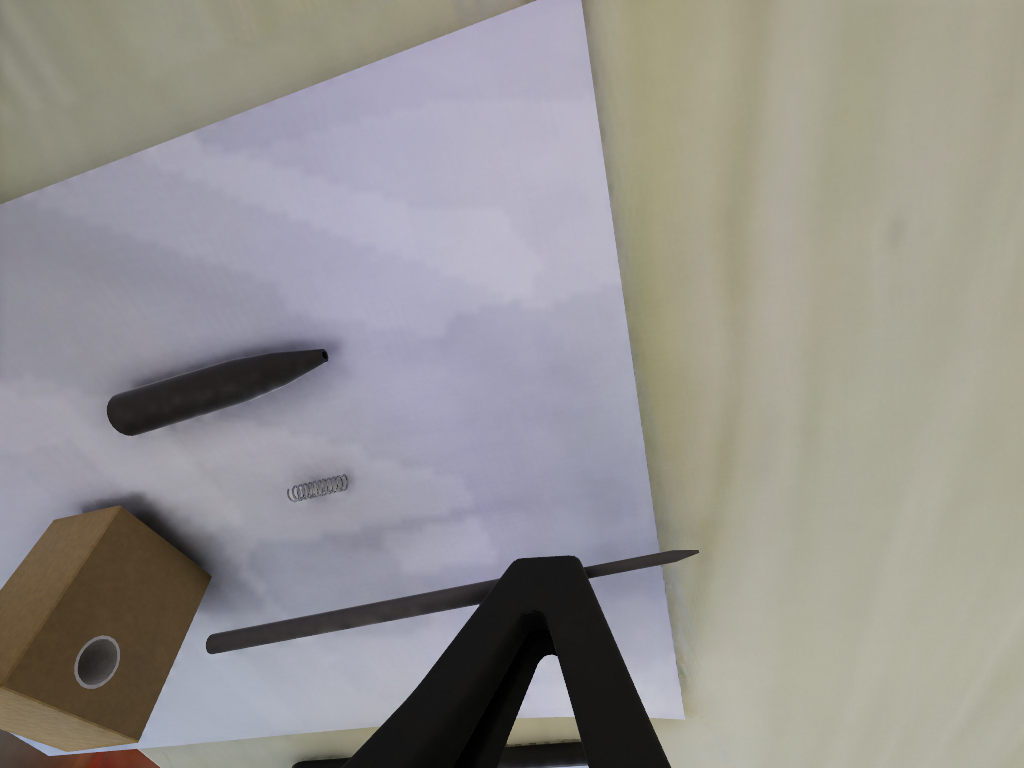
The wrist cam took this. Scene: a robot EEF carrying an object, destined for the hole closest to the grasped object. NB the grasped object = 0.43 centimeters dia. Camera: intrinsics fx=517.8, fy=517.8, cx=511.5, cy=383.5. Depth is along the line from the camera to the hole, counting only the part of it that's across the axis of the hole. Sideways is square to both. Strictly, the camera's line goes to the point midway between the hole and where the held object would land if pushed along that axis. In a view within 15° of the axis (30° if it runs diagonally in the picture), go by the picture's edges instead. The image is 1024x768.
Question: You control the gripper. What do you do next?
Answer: It's lined up and straight, so guide it straight in.
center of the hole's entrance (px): (98, 661)
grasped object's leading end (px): (212, 643)
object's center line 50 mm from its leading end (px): (412, 605)
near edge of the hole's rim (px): (77, 664)
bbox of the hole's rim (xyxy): [77, 638, 117, 685]
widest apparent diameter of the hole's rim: 50 px
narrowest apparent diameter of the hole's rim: 35 px
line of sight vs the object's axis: 49 degrees
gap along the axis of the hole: 30.1 mm
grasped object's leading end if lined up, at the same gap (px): (207, 643)
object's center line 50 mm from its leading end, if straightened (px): (412, 611)
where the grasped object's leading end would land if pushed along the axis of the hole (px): (104, 661)
